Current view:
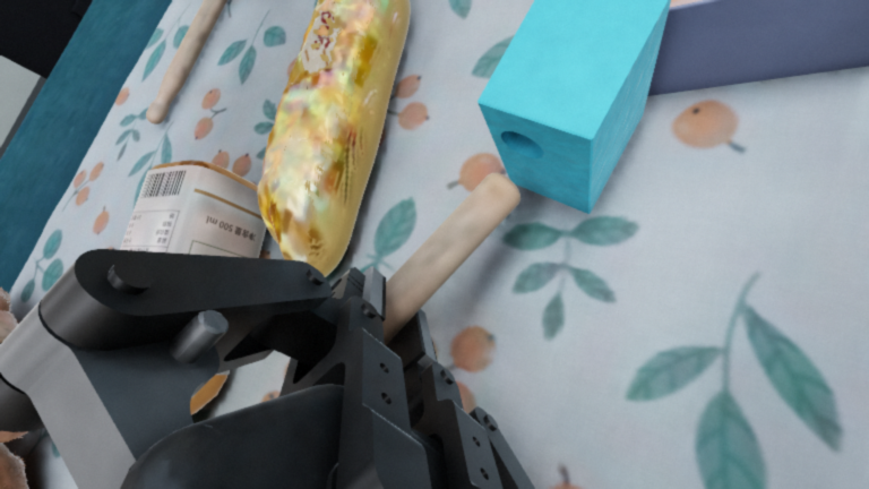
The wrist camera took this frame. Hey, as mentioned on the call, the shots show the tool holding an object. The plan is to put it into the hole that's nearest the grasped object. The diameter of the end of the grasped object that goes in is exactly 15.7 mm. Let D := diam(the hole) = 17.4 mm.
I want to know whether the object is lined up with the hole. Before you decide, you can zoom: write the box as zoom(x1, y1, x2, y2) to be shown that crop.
zoom(380, 50, 640, 310)
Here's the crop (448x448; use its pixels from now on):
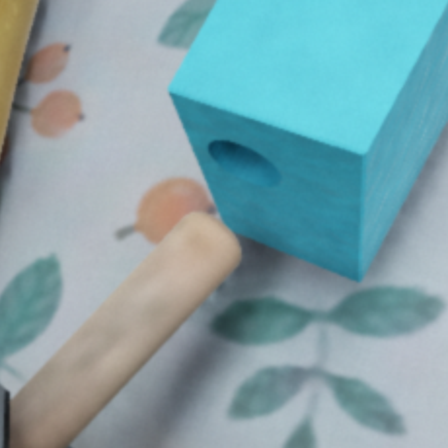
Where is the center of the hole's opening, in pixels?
(244, 164)
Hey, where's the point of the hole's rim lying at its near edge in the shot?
(252, 149)
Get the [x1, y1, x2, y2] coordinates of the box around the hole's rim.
[207, 140, 282, 186]
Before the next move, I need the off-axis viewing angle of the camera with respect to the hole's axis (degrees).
69 degrees
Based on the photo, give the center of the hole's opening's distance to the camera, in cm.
15.6 cm
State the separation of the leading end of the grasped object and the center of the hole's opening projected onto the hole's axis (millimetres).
13 mm
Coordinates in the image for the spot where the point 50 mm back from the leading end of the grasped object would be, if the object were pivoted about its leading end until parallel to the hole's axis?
(112, 428)
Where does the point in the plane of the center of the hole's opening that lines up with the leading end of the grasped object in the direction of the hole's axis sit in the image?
(251, 177)
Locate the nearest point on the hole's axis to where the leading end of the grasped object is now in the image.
(215, 215)
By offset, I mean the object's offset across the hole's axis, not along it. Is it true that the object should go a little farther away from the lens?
No
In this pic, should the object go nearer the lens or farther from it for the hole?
Nearer
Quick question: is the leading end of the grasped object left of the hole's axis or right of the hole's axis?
right
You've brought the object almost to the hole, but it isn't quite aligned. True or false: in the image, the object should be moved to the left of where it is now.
True
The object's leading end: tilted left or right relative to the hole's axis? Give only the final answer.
right
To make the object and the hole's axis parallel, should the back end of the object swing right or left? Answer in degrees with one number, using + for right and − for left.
14
